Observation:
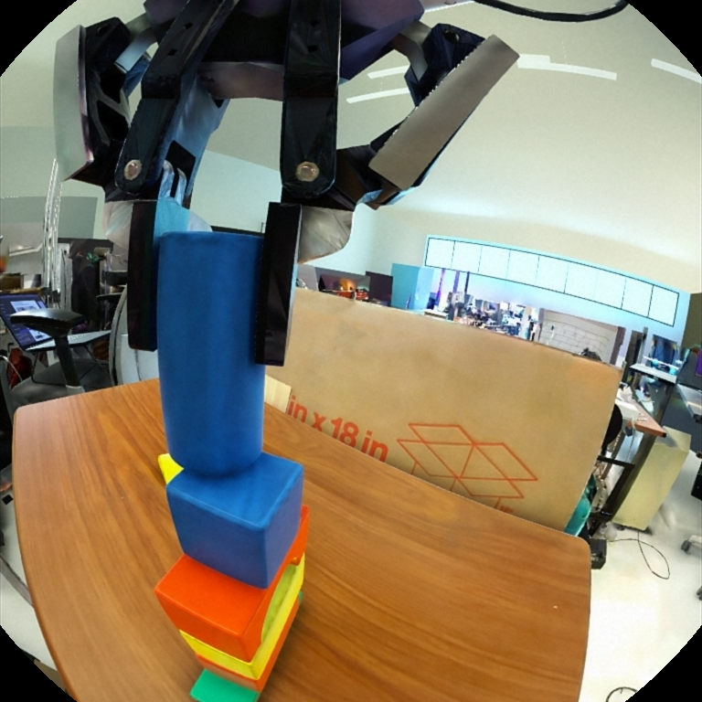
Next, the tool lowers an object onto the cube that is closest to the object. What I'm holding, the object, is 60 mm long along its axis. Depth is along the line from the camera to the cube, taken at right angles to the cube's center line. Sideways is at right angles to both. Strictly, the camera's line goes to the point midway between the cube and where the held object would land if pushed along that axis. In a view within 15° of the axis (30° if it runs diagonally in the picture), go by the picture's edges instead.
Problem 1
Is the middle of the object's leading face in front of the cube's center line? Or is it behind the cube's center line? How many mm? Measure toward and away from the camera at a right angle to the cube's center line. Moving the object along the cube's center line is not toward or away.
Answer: 14 mm behind
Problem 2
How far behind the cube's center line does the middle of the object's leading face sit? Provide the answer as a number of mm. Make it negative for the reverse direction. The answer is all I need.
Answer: 14
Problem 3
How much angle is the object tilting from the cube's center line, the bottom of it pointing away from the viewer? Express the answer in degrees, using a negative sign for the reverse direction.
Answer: 1
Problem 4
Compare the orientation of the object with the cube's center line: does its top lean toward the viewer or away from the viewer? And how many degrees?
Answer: 1 degree toward
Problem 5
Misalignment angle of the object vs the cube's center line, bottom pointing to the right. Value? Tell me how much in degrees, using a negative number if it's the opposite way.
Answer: 0
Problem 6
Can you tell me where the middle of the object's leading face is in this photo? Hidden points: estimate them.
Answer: [215, 445]
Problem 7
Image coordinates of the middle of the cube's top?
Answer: [236, 474]
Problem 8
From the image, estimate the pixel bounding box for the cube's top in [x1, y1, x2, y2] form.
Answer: [161, 435, 305, 530]
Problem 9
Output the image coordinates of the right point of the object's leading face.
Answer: [262, 443]
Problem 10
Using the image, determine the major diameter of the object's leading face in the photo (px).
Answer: 95
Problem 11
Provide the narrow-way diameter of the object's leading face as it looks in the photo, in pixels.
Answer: 56
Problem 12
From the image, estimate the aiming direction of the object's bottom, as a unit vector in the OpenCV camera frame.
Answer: [-0.14, 0.95, 0.28]
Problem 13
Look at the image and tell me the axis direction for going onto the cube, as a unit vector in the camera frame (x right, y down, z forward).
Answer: [-0.14, 0.96, 0.26]
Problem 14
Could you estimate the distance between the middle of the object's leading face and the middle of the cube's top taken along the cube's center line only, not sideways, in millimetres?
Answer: 1
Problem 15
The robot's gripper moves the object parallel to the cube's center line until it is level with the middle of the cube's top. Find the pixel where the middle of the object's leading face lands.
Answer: [215, 446]
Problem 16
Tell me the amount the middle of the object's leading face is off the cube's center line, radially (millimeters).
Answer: 15
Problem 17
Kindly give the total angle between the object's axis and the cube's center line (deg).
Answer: 1
